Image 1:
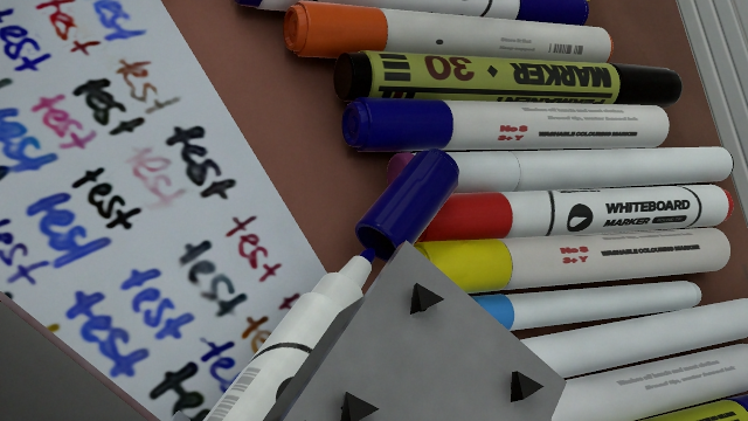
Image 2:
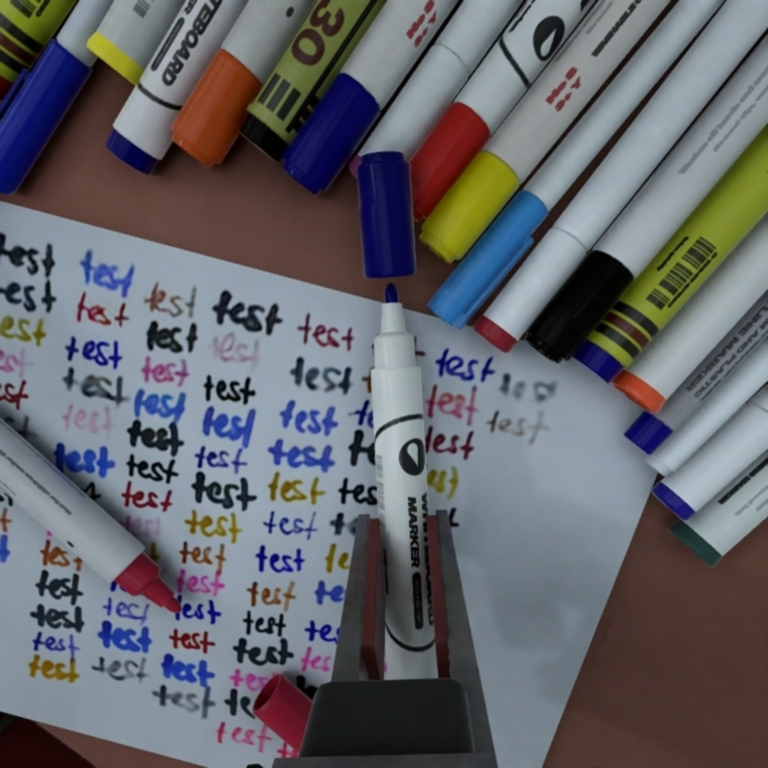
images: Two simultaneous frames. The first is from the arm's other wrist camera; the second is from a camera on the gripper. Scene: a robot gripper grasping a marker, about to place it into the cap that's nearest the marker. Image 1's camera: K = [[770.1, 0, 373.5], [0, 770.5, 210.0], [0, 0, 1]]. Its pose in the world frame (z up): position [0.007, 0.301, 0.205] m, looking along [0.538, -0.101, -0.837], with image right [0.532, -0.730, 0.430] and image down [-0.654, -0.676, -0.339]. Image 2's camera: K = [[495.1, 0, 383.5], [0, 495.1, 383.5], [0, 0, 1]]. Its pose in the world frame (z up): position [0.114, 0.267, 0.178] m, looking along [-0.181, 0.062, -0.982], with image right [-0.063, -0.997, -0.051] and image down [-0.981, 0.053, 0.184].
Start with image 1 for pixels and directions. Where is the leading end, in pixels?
[373, 248]
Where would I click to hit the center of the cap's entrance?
[377, 243]
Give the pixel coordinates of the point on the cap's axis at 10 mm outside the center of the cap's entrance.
[356, 269]
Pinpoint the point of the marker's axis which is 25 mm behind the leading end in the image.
[328, 309]
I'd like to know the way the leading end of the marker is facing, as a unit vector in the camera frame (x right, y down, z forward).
[0.46, -0.60, 0.66]
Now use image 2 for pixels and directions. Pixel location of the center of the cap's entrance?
[390, 275]
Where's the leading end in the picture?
[390, 282]
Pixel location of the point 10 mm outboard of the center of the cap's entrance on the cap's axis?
[392, 307]
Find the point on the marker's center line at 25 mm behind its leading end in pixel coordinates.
[395, 361]
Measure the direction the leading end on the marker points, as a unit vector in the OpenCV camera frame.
[-0.06, -1.00, -0.03]
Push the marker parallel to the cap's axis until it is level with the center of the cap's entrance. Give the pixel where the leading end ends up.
[390, 275]
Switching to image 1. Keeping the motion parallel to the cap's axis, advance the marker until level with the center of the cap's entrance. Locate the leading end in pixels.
[377, 243]
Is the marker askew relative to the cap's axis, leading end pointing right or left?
left
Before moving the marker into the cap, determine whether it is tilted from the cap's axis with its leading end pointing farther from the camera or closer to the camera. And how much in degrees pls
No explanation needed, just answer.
14° farther
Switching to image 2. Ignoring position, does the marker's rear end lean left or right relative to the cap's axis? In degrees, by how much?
0°
